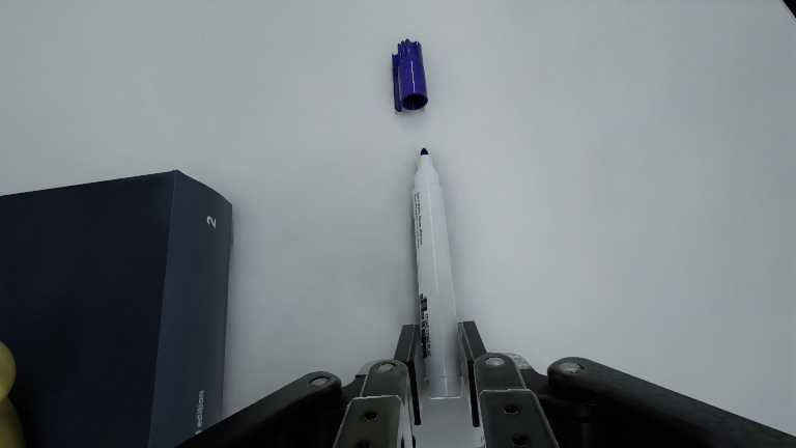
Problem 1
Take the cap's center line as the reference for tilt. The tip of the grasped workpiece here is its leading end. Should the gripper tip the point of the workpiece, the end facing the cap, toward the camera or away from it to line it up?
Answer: Toward the camera

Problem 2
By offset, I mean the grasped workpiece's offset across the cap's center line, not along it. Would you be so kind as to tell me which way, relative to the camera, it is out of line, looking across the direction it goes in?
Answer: Away from the camera

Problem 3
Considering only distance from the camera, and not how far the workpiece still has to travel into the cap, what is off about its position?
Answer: It is too far from the camera

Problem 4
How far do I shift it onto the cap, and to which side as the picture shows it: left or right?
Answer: 2.7 mm to the left
